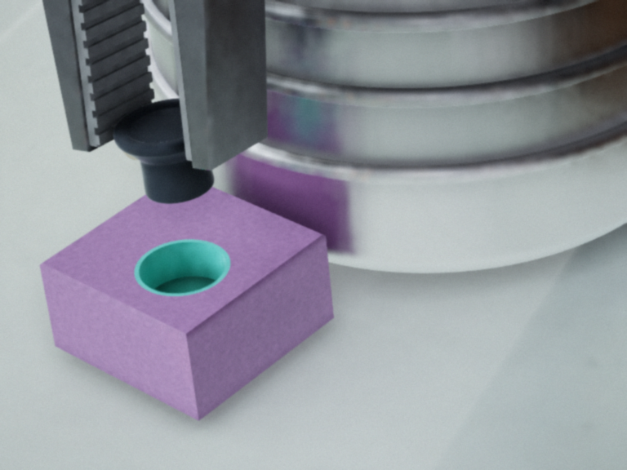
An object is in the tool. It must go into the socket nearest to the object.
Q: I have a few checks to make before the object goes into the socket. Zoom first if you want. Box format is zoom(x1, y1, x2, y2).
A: zoom(80, 60, 360, 340)
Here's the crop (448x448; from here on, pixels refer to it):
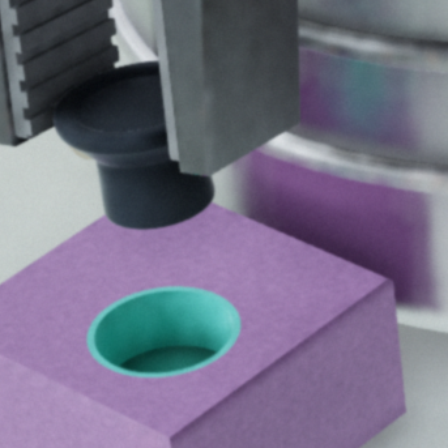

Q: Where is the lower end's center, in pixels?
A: (160, 202)

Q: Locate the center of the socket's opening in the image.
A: (163, 331)

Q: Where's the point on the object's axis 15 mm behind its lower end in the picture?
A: (140, 110)

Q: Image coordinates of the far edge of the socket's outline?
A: (158, 291)

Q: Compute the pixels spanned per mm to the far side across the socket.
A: 3.9

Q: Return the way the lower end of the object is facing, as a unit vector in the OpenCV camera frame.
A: [0.16, 0.86, 0.49]

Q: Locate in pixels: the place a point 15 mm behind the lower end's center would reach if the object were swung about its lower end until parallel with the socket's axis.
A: (147, 114)

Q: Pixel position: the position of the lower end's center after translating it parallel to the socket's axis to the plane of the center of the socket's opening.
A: (177, 326)

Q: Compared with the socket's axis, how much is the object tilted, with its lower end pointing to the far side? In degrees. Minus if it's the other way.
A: -6

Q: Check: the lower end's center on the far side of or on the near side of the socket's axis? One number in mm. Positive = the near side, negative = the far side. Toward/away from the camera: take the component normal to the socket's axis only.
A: -0.6

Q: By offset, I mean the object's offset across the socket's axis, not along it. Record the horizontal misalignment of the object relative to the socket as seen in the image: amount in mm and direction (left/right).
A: 2.1 mm right

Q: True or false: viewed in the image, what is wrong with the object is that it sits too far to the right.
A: True

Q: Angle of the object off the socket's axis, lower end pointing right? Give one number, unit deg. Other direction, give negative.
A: 3
